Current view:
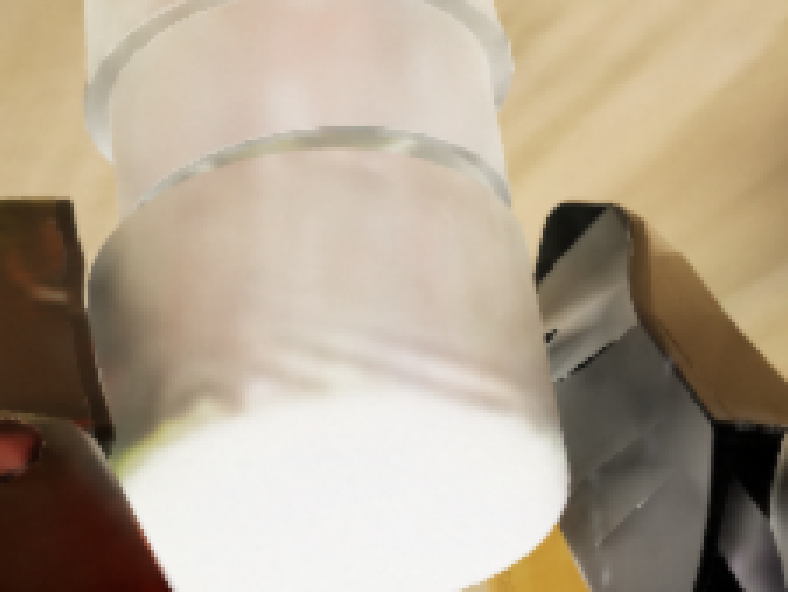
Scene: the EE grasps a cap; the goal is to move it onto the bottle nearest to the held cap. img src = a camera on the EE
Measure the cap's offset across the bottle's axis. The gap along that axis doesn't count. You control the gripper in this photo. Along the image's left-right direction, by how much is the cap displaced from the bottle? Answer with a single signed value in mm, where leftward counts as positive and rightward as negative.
+1.1 mm
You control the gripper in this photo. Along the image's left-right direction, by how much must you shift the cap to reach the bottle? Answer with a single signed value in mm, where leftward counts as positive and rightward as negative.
-1.1 mm
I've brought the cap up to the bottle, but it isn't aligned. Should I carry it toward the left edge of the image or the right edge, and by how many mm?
The right edge, 1.1 mm
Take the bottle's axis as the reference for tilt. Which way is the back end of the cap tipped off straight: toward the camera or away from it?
The back end is tipped toward the camera.
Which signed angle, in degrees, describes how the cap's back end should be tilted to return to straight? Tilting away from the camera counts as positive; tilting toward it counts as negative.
+5.2°
